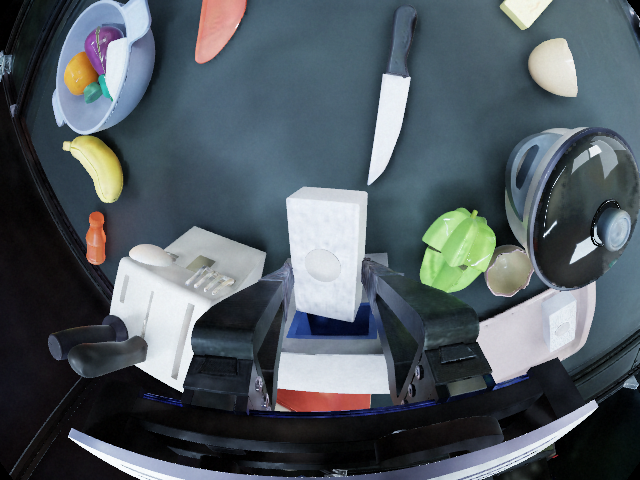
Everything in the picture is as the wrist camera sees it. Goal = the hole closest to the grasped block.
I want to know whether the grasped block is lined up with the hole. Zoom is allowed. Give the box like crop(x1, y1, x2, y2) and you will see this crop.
crop(210, 170, 420, 380)
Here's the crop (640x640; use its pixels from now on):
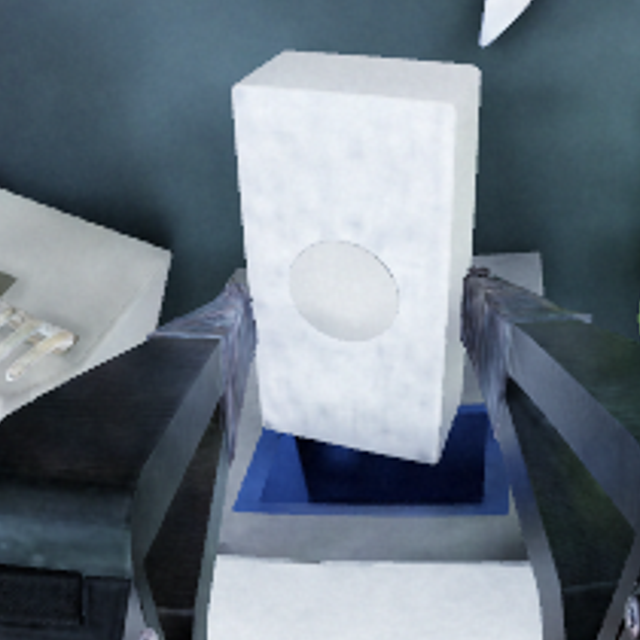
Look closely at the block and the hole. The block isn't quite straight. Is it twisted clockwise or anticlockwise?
clockwise
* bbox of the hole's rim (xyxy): [258, 412, 487, 504]
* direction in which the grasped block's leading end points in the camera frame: [0.03, 0.89, 0.46]
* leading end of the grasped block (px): (363, 415)
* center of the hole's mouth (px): (377, 457)
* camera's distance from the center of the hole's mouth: 16.2 cm
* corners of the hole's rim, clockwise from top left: (288, 415), (487, 412), (482, 504), (258, 502)
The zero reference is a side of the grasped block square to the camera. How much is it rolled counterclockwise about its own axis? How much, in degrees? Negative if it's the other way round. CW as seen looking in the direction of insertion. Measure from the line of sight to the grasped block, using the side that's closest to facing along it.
-18
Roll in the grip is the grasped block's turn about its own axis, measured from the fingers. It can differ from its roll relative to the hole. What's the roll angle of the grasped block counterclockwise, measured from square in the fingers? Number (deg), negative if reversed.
-20
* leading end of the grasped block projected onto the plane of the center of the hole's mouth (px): (365, 424)
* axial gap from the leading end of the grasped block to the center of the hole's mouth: 2.5 mm
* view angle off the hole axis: 48 degrees
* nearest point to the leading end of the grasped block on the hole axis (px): (375, 447)
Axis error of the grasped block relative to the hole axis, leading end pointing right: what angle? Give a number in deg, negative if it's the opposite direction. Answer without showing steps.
-7
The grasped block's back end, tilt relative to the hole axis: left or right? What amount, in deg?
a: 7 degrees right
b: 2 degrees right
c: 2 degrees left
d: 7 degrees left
a
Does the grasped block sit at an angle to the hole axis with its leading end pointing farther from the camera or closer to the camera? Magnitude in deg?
farther, 3 degrees
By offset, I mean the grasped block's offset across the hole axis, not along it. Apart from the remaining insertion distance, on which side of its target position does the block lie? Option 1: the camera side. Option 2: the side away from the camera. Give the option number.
2
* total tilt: 8 degrees
